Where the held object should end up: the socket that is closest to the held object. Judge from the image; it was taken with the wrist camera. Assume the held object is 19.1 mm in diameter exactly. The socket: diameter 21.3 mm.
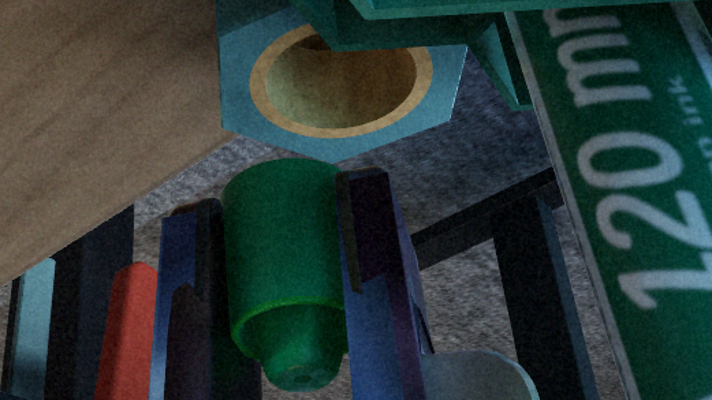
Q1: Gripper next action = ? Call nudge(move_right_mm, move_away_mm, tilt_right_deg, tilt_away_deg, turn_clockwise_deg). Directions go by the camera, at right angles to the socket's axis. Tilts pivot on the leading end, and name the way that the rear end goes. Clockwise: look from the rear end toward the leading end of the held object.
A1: nudge(8.9, -7.9, 0, 1, 0)
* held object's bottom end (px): (288, 198)
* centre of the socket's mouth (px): (340, 81)
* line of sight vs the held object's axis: 55 degrees
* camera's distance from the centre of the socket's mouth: 13.6 cm
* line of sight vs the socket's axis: 49 degrees
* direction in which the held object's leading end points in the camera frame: [-0.05, -0.77, 0.64]
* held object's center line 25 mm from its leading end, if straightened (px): (302, 367)
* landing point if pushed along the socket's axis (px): (282, 123)
